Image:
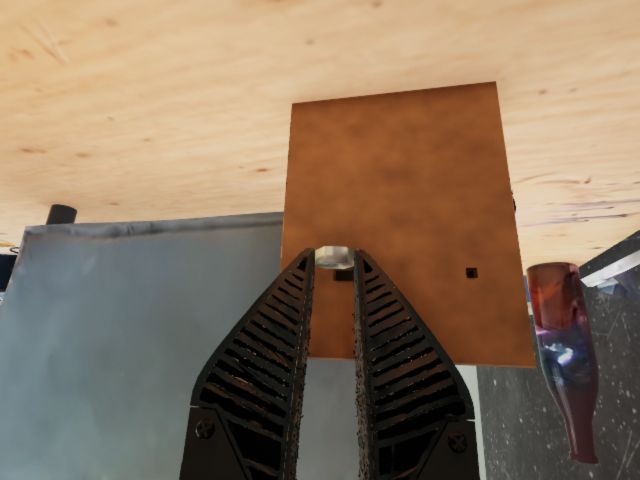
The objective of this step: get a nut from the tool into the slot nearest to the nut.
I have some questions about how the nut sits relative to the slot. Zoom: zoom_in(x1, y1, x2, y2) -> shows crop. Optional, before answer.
zoom_in(300, 220, 400, 320)
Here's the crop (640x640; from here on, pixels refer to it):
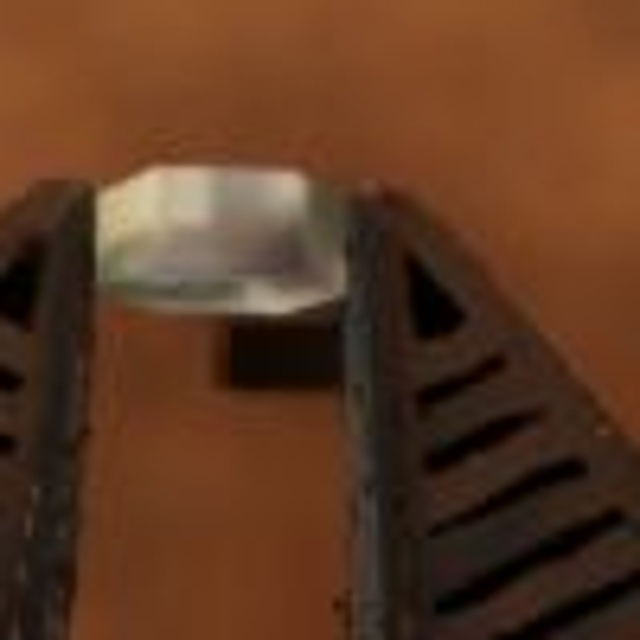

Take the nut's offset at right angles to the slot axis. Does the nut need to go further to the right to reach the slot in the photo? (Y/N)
Y

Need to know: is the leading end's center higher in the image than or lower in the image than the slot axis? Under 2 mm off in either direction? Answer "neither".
lower

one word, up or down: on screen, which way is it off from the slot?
down

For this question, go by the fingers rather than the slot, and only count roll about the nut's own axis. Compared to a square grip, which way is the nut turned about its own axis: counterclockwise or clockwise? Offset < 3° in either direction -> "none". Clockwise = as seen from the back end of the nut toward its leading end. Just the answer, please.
none

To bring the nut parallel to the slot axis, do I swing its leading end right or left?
right
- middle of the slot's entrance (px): (314, 344)
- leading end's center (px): (218, 267)
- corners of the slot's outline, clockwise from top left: (214, 302), (417, 300), (417, 387), (212, 388)
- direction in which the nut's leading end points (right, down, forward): [0.02, 0.28, 0.96]

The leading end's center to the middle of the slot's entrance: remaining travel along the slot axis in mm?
Can't tell exactly when looking along the axis: probably 27 to 44 mm. A side view would help.
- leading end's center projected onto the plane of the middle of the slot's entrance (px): (302, 394)
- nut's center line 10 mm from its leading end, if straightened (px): (186, 218)
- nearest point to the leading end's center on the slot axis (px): (234, 205)
